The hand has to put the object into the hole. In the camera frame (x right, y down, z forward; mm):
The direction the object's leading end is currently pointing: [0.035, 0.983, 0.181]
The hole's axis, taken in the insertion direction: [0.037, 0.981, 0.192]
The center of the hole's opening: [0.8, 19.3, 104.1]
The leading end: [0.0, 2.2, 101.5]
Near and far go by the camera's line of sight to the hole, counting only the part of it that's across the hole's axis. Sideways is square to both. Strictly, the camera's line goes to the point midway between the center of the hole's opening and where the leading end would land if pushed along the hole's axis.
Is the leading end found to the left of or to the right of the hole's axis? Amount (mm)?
0 mm
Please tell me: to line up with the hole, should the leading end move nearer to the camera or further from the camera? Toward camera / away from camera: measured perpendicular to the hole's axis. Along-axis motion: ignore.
nearer
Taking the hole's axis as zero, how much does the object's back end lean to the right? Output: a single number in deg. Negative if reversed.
0
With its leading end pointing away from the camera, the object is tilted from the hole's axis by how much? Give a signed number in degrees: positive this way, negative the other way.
-1
